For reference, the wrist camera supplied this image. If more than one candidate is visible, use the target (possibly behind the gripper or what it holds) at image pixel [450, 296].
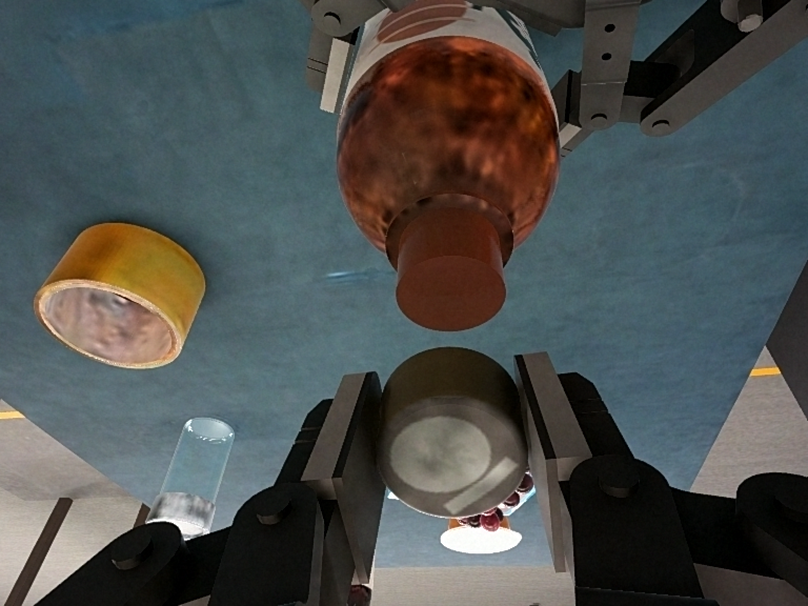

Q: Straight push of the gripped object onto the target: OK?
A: Not yet. Tilt the gripped object's rear end 25° away from the camera, pivoting on its leading end. Move the gripped object 0.9 mm right and 14.3 mm toward the camera. Then guide it straight on.
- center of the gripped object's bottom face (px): [450, 408]
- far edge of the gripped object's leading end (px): [451, 464]
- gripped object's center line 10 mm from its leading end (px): [450, 435]
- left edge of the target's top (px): [395, 298]
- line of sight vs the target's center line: 46°
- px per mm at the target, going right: 4.4
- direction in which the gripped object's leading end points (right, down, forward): [0.07, -0.37, 0.93]
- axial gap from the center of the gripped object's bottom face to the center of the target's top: 20.5 mm
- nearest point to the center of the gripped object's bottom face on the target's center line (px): [453, 370]
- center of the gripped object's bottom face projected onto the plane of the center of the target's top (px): [447, 336]
